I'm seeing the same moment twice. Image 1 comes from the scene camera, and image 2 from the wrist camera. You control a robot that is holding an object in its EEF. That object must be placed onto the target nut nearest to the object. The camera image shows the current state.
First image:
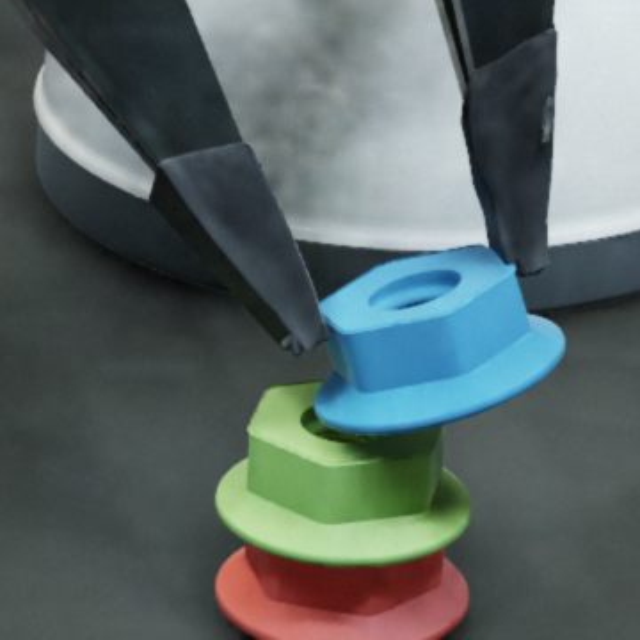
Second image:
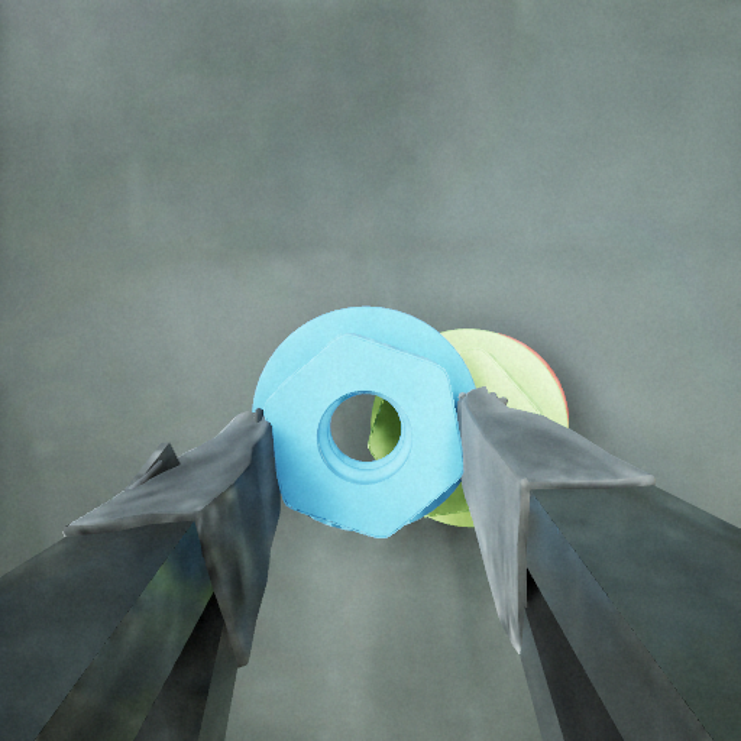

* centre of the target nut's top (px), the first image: [347, 419]
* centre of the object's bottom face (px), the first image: [441, 379]
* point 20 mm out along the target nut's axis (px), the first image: [355, 281]
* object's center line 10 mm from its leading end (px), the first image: [421, 310]
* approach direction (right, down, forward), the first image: [-0.06, 0.91, 0.40]
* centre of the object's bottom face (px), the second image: [366, 419]
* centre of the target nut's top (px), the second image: [451, 433]
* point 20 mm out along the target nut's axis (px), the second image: [420, 445]
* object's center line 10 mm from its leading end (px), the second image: [365, 433]
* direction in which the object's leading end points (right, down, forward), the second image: [0.01, -0.11, 0.99]
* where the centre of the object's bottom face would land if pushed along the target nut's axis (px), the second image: [379, 417]
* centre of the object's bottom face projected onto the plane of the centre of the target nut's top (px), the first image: [438, 425]

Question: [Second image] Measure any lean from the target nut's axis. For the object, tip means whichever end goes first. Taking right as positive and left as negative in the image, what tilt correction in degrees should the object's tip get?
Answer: 17.7°

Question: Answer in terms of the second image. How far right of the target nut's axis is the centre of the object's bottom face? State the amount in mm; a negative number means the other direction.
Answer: -11.8

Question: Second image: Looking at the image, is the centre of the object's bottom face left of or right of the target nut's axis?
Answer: left

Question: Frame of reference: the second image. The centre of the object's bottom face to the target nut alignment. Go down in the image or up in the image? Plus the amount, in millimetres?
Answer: 2.3 mm down

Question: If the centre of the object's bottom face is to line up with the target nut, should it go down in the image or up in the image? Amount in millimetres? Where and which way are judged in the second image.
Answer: 2.3 mm down

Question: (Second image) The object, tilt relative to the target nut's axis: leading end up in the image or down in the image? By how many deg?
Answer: 7.3° up

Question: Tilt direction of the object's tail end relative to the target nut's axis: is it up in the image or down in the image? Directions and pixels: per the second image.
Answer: down

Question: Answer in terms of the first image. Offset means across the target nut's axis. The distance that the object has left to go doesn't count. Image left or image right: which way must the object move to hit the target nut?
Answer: Image left
